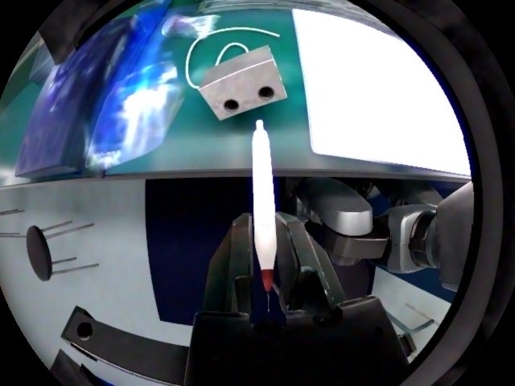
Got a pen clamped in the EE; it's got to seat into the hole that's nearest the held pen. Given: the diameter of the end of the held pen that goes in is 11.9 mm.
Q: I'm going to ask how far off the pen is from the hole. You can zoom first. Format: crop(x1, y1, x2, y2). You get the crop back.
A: crop(210, 60, 310, 160)
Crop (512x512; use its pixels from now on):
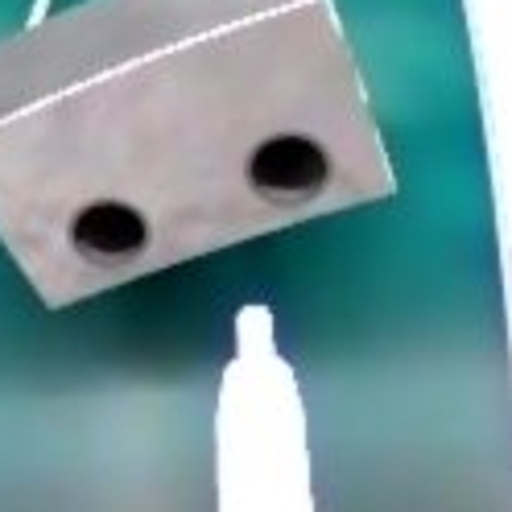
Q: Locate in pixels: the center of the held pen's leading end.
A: [254, 318]
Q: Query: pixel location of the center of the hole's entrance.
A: [288, 169]
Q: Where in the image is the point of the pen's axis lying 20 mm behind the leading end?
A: [259, 408]
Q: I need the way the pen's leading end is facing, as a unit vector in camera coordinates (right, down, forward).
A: [-0.03, -0.88, 0.48]
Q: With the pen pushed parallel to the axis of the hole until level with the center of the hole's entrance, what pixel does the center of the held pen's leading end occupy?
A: [246, 197]
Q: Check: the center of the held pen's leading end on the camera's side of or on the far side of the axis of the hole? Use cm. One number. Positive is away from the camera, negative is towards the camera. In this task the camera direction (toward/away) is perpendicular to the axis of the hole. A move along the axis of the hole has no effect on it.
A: 0.53
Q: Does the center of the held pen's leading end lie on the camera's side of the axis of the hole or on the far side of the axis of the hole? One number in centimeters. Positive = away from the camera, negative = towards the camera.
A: 0.53
